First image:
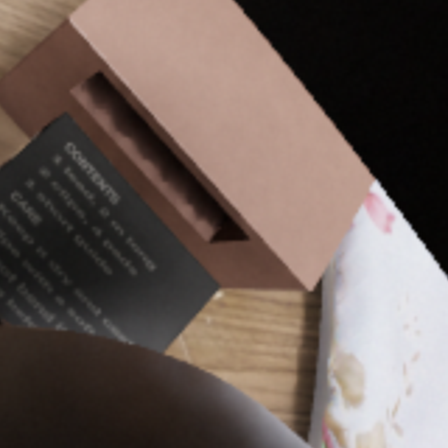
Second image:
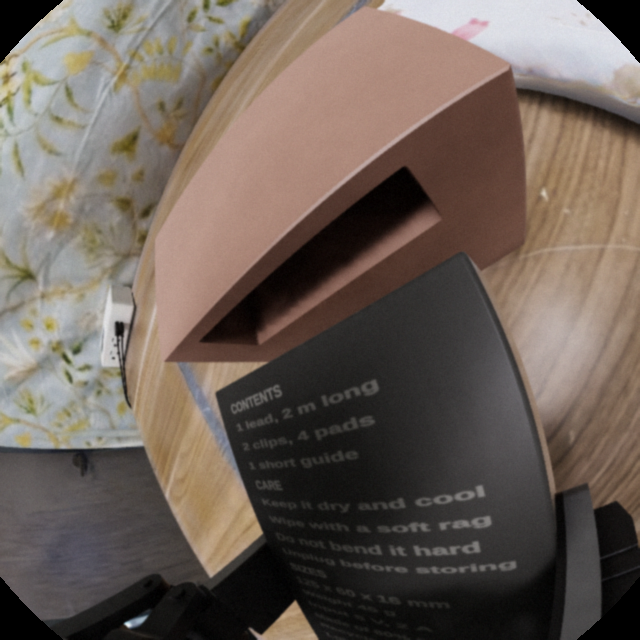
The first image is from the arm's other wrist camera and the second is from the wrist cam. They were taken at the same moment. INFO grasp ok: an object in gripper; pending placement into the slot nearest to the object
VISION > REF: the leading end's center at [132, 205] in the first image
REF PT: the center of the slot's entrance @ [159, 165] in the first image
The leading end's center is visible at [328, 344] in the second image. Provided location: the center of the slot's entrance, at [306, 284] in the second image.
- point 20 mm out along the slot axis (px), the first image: [120, 210]
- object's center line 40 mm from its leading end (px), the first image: [37, 299]
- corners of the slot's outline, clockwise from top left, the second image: [198, 342], [405, 164], [443, 218], [259, 345]
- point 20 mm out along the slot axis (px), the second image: [333, 359]
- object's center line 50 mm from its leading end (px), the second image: [398, 545]
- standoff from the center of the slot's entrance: 17.1 mm
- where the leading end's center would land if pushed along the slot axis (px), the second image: [305, 280]
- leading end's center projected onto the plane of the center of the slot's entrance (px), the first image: [164, 167]
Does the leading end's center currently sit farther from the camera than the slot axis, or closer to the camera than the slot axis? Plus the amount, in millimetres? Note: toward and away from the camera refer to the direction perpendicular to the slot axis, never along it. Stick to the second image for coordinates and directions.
closer, 2.2 mm
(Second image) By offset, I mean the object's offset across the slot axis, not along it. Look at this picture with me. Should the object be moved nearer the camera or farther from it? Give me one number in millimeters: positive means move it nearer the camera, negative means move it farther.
-2.2 mm
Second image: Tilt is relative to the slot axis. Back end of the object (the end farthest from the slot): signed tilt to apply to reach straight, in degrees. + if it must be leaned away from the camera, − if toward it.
-5°
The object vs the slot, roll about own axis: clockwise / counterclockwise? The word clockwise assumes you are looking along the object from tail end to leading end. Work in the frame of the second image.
counterclockwise
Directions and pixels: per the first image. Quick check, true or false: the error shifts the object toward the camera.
True
